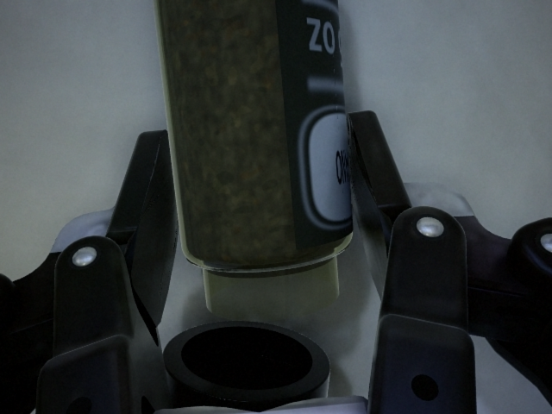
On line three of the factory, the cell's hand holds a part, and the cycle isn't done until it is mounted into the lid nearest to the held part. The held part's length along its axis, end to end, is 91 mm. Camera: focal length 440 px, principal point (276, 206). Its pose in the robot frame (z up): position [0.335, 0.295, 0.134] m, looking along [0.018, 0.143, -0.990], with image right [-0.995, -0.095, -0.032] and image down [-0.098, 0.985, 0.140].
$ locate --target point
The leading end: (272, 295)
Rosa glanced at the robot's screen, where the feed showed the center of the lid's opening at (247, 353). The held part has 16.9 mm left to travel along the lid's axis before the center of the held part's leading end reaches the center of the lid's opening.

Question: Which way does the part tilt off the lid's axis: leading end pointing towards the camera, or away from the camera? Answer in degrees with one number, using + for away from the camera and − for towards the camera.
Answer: -1
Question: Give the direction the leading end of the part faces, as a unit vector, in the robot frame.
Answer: [-0.18, 0.98, 0.01]
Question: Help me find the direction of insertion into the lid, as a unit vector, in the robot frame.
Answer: [0.00, 1.00, 0.01]
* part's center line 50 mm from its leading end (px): (254, 101)
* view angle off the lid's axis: 63°
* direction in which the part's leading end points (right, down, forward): [0.09, 0.99, 0.13]
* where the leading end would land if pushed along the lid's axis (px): (266, 356)
